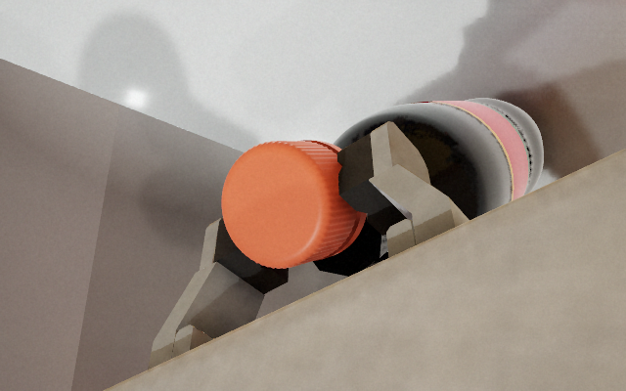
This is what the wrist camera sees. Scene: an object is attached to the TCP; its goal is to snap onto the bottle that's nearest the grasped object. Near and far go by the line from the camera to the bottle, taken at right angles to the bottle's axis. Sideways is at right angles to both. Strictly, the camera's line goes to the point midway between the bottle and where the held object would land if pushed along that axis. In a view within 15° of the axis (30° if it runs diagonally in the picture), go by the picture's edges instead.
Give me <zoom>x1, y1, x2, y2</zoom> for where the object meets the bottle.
<zoom>210, 90, 460, 340</zoom>
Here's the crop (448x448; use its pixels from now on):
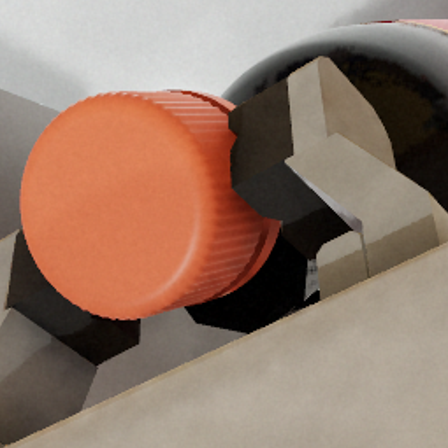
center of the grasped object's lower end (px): (186, 196)
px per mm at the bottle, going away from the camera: 6.2
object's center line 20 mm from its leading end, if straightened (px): (119, 221)
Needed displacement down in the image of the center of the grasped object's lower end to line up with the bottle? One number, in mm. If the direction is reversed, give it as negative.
10
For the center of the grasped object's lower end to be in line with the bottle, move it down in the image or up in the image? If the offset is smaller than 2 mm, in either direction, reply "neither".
down
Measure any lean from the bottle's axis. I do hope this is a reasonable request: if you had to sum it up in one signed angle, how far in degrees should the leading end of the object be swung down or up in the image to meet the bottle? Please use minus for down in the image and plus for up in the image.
+6°
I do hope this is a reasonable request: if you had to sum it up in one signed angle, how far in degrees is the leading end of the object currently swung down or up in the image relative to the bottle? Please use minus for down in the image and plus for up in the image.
-6°
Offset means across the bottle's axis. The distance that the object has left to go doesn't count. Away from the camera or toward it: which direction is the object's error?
Away from the camera.
